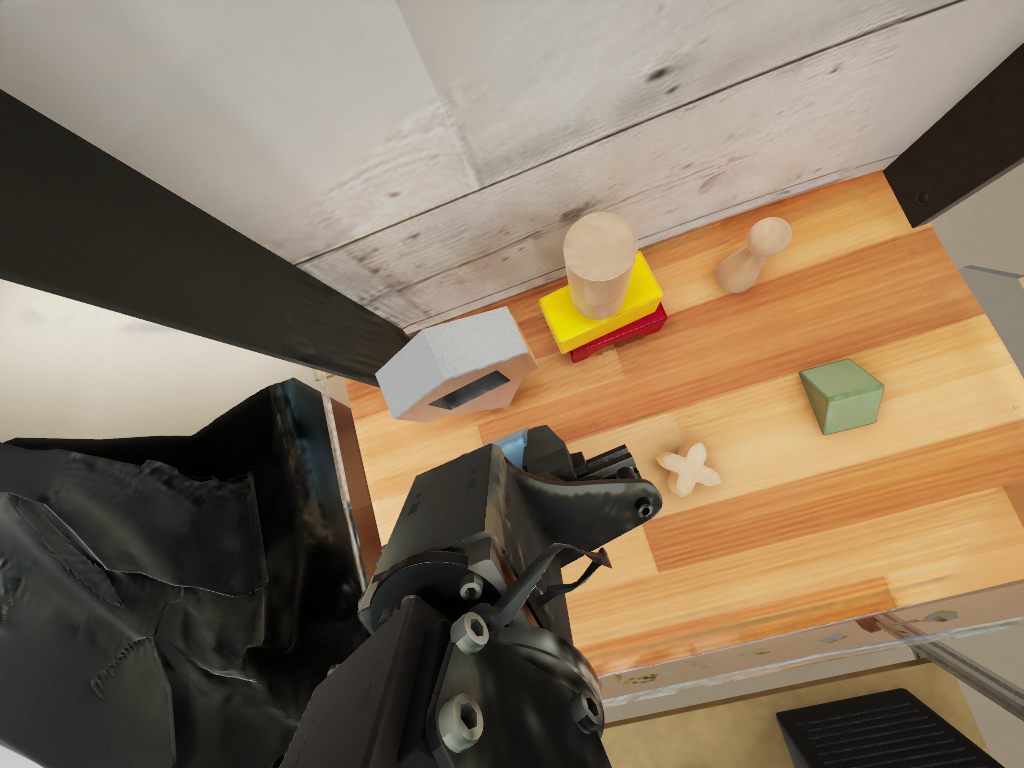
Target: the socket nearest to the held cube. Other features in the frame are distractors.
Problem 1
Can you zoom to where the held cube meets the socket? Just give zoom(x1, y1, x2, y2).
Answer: zoom(370, 330, 550, 510)
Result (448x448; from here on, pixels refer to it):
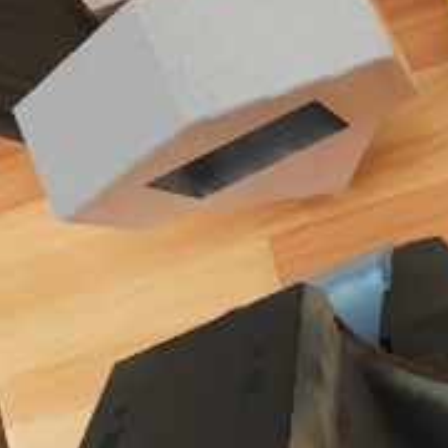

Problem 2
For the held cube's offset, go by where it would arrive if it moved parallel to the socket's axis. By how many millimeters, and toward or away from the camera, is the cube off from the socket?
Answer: 4.9 mm toward the camera.

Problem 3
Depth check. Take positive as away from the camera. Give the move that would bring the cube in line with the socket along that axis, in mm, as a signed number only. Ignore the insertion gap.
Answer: +4.9

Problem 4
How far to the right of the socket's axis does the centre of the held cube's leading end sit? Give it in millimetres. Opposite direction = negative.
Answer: -0.1

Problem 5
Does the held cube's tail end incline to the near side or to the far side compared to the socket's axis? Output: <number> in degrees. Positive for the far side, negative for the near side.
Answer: 10.5

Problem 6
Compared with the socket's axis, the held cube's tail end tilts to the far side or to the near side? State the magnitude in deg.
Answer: far side, 10.5 deg

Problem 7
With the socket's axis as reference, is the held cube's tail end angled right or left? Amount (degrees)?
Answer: right, 0.4 deg

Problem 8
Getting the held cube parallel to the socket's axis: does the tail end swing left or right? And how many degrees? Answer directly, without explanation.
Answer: left, 0.4 deg

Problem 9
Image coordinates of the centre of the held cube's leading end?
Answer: [310, 282]

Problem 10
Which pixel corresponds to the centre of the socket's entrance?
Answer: [253, 153]

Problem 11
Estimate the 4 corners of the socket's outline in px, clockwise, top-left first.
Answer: [140, 186], [316, 98], [350, 125], [201, 199]

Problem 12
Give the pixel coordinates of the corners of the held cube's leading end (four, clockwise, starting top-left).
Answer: [214, 333], [251, 299], [393, 237], [379, 261]

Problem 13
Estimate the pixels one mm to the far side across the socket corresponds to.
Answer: 1.2

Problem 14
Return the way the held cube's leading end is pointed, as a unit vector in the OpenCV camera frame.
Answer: [-0.41, -0.91, 0.01]

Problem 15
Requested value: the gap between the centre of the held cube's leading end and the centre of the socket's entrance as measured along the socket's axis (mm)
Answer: 26.7 mm
